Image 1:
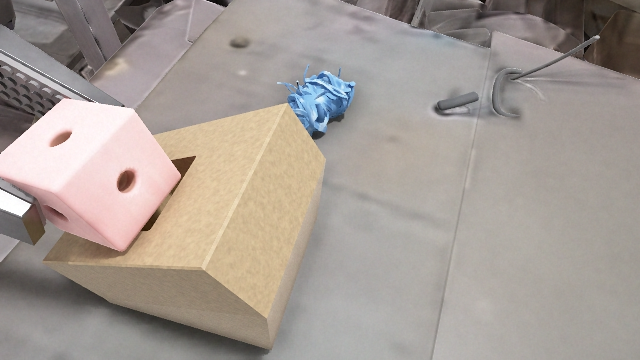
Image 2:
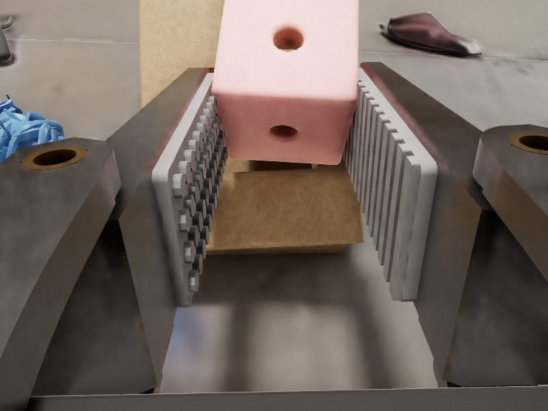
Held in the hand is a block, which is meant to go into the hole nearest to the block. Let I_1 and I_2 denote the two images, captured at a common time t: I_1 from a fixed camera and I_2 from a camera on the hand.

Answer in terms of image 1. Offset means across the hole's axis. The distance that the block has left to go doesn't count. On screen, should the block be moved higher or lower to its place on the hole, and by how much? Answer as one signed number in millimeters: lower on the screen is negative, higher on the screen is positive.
+6.7 mm
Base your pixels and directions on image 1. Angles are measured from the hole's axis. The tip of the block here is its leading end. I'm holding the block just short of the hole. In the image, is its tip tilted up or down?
Down
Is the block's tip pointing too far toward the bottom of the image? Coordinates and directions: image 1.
Yes
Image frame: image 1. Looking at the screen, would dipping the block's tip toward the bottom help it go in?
No
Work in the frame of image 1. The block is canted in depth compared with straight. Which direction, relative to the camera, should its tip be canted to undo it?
Toward the camera
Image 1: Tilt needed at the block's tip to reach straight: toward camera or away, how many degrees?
Toward, 14.8°
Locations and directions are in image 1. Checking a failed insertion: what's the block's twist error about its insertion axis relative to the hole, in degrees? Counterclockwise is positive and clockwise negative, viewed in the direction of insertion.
-6.8°
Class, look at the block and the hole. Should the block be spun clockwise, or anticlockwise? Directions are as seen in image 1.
anticlockwise
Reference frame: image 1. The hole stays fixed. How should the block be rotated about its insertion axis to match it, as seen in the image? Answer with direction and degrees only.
counterclockwise 6.8 degrees
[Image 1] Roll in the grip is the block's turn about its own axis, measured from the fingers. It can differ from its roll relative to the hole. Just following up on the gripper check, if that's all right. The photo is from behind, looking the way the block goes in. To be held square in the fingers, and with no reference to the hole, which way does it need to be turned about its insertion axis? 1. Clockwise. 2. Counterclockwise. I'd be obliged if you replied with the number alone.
2
